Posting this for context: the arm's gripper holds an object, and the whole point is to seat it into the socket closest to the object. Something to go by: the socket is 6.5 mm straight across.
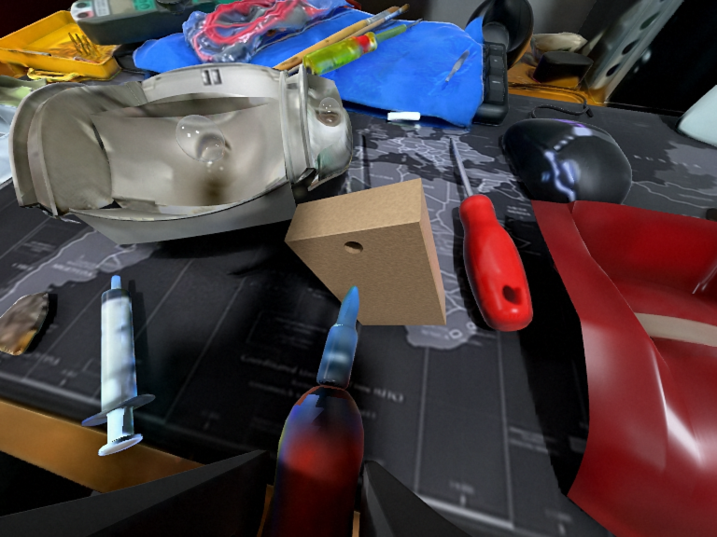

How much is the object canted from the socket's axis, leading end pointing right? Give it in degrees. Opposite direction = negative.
0

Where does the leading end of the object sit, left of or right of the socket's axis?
Right

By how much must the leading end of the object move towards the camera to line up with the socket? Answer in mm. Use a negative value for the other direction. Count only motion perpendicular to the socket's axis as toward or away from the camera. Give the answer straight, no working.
3.7

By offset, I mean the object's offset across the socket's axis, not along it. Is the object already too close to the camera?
No

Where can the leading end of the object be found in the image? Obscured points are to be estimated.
(354, 286)

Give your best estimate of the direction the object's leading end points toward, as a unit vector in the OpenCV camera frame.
[0.15, -0.84, 0.53]

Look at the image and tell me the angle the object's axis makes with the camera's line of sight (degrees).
62°

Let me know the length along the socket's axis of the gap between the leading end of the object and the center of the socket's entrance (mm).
12.1 mm

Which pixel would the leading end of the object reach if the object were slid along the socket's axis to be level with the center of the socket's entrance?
(359, 255)

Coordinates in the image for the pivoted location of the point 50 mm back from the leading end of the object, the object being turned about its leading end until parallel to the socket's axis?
(319, 495)
